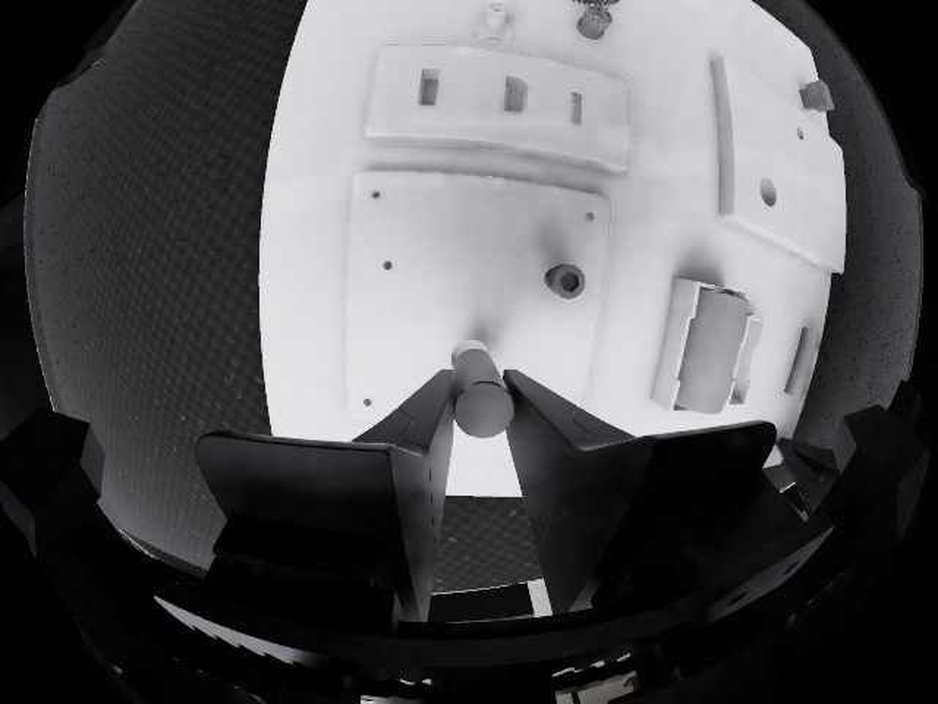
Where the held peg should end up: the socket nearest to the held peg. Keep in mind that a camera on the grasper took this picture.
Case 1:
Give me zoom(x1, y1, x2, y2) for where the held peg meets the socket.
zoom(390, 320, 560, 490)
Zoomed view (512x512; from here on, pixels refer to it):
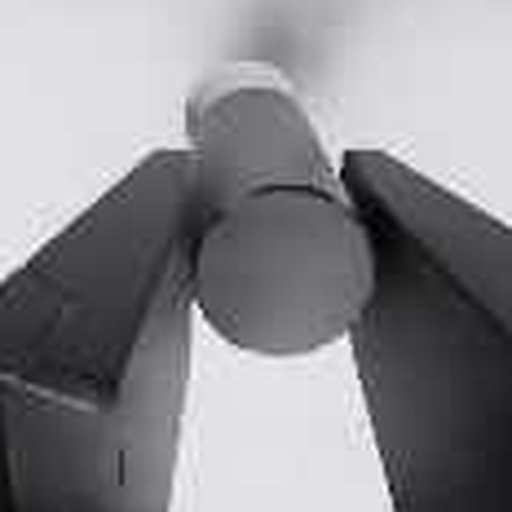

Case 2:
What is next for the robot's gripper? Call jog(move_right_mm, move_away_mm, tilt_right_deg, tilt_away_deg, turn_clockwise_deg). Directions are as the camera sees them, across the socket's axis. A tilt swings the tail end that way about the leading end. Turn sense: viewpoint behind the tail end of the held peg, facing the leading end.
jog(-0.4, -0.5, 0, 5, 0)

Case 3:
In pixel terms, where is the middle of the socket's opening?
(245, 119)

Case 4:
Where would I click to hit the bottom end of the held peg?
(253, 145)

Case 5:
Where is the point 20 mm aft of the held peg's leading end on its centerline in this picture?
(263, 185)

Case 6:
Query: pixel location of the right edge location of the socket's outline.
(304, 107)

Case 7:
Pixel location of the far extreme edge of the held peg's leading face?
(265, 202)

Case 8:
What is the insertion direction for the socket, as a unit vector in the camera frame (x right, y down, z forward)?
[-0.05, -0.27, 0.96]

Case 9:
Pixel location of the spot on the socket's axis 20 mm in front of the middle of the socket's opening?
(255, 167)

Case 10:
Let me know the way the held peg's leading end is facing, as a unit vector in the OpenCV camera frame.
[-0.04, -0.18, 0.98]

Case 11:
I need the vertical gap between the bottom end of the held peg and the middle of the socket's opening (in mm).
10.4

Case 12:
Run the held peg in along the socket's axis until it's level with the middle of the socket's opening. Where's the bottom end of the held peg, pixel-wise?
(248, 122)

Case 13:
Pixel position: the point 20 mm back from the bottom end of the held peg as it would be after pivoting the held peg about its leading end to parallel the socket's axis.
(265, 200)
